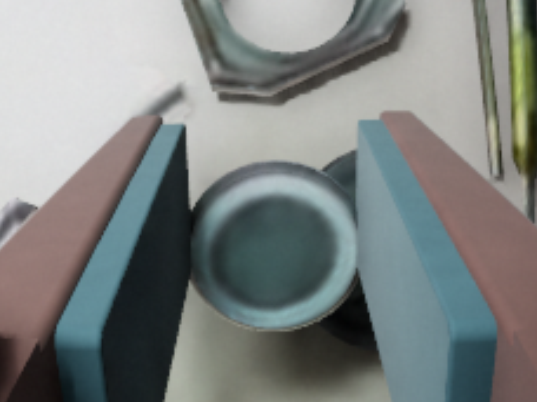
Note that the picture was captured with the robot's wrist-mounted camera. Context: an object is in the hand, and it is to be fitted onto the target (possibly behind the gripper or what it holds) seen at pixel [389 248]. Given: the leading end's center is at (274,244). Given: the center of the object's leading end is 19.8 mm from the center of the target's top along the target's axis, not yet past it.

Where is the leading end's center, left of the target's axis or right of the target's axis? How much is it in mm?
17.9 mm left

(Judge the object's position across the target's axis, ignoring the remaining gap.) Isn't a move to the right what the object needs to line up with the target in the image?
Yes

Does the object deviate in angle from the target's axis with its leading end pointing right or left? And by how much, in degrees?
Hard to tell from this view: somewhere between 5 deg left and 24 deg right. A closer look or another angle would help.

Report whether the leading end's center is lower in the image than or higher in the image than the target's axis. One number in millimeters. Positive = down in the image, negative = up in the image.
-0.6

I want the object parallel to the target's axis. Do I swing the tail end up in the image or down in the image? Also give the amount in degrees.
Hard to tell from this view: somewhere between 28 deg up and 1 deg down. A closer look or another angle would help.

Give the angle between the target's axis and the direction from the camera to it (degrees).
7

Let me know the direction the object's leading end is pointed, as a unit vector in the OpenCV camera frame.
[-0.02, -0.34, 0.94]

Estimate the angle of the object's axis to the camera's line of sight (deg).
20

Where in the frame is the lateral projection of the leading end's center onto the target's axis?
(407,248)
